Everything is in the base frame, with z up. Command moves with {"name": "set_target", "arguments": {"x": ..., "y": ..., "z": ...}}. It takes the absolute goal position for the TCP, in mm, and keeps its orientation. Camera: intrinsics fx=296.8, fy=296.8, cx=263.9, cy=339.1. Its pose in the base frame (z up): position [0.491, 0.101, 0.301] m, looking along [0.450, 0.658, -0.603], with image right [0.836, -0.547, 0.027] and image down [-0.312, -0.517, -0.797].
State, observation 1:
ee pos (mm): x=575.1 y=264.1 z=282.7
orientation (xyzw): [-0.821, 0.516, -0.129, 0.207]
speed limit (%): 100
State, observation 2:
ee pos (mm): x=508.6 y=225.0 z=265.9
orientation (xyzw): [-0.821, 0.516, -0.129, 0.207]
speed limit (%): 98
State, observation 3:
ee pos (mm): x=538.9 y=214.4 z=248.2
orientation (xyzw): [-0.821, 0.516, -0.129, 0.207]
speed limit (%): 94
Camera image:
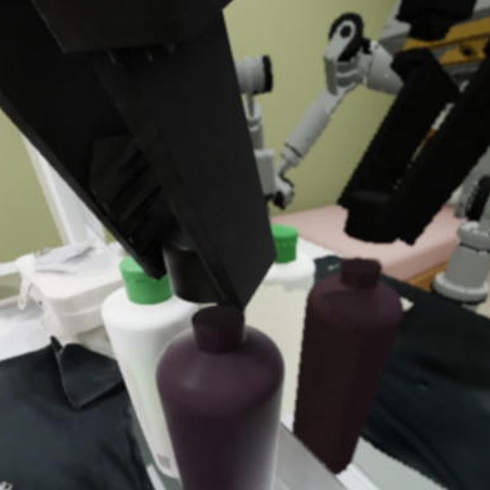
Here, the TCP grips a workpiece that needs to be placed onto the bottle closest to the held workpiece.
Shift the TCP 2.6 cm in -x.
{"name": "set_target", "arguments": {"x": 512.9, "y": 214.4, "z": 248.2}}
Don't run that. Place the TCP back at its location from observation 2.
{"name": "set_target", "arguments": {"x": 508.6, "y": 225.0, "z": 265.9}}
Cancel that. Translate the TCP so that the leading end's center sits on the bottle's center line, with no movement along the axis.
{"name": "set_target", "arguments": {"x": 541.1, "y": 213.7, "z": 248.2}}
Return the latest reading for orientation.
[-0.821, 0.516, -0.129, 0.207]
